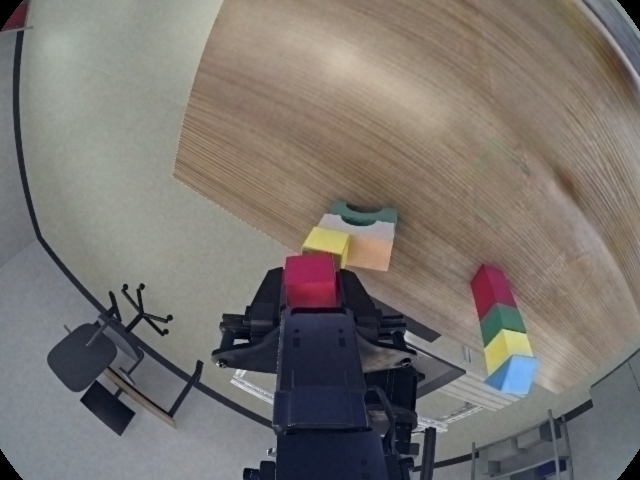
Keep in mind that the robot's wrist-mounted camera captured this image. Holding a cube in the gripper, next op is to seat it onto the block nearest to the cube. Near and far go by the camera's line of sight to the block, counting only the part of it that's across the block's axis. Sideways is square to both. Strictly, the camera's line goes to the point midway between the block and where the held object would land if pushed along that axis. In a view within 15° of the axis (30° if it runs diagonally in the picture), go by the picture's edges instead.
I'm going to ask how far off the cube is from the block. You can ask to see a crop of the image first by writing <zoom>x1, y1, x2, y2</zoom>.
<zoom>270, 230, 370, 330</zoom>
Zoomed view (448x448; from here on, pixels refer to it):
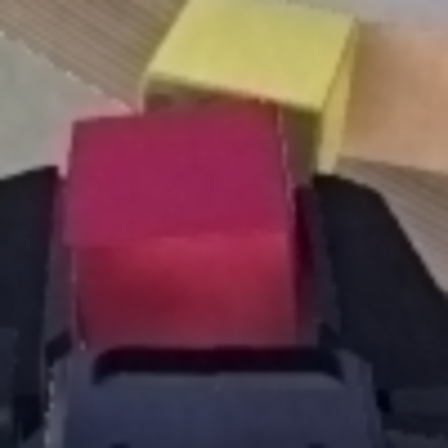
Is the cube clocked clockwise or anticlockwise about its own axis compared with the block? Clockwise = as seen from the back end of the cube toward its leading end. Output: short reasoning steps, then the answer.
Across its leading end, its midline runs from (87, 192) to (284, 173)
Matched to the block, that would run from (86, 179) to (283, 186)
So it's rolled about 10° anticlockwise
Answer: Anticlockwise
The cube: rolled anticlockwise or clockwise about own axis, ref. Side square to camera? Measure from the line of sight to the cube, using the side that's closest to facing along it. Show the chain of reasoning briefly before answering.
Across its leading end, its midline runs from (87, 192) to (284, 173)
Square to the camera, that would run from (86, 184) to (284, 181)
So it's rolled about 6° anticlockwise
Answer: Anticlockwise
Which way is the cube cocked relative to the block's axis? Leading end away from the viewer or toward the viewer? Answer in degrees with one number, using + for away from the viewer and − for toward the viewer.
+7
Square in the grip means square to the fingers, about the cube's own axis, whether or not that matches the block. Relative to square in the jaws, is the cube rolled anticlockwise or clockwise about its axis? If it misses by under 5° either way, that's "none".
Anticlockwise
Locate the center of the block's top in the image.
(224, 167)
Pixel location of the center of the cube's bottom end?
(185, 183)
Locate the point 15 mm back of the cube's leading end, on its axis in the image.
(186, 246)
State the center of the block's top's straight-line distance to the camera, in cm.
18.7 cm
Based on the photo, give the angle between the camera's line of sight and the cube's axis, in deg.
37°
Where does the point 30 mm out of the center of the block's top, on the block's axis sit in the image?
(167, 294)
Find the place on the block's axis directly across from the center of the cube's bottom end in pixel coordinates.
(213, 194)
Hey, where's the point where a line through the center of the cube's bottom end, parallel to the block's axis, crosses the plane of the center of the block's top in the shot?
(197, 157)
